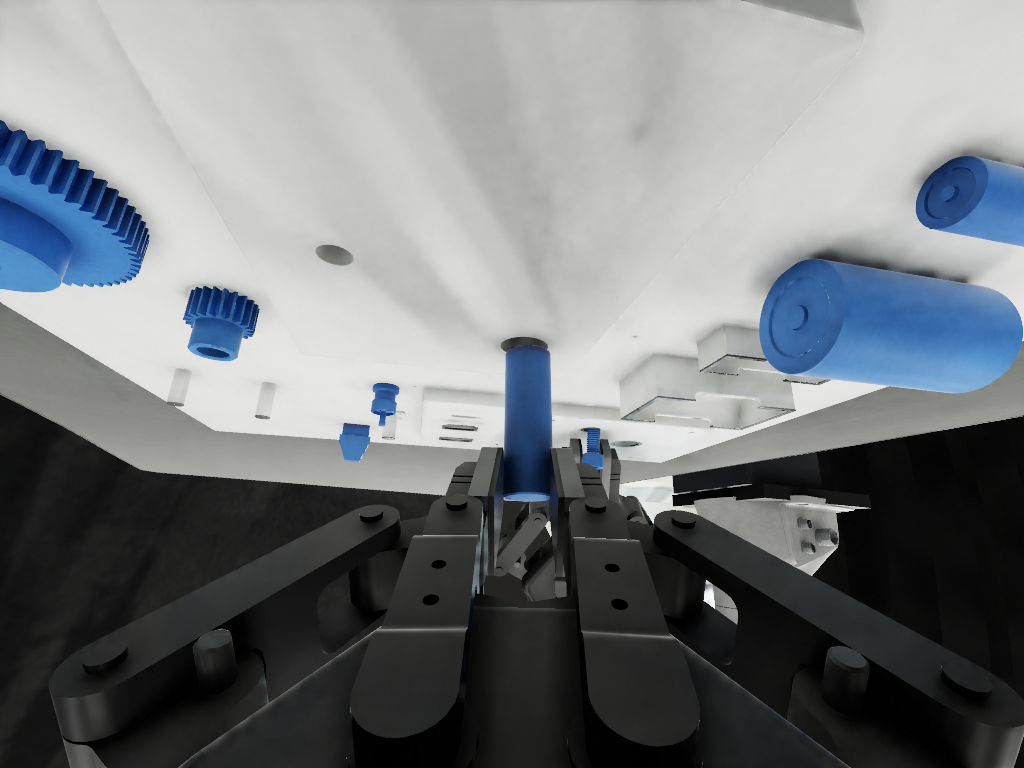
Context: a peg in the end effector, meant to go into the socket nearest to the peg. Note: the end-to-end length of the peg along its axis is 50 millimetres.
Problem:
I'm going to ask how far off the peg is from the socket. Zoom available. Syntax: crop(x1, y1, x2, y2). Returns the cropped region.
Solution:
crop(430, 310, 650, 530)
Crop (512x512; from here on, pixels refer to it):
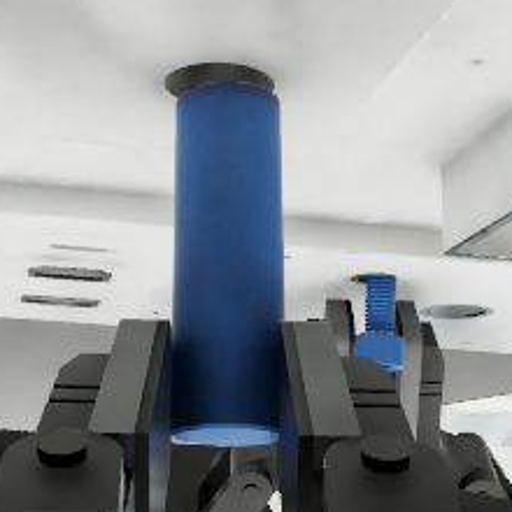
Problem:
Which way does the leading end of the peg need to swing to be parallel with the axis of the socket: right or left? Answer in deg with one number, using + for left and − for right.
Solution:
-1
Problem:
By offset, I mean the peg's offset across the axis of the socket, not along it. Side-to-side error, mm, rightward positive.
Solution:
1.4 mm
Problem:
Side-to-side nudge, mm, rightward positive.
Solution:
-1.4 mm
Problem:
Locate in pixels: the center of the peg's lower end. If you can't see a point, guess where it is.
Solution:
(227, 102)
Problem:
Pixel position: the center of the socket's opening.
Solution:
(219, 86)
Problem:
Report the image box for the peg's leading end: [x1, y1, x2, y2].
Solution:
[175, 78, 280, 123]
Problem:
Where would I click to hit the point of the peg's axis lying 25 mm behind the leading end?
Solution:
(227, 259)
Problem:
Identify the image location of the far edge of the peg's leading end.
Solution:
(227, 123)
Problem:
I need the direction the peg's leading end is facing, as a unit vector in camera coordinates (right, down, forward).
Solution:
[0.01, -0.93, 0.37]
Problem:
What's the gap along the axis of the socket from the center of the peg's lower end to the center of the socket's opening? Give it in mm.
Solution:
2.7 mm
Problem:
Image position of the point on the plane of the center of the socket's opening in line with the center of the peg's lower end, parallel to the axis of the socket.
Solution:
(228, 85)
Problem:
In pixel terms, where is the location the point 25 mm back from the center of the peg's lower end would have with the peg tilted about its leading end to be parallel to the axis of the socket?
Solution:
(223, 261)
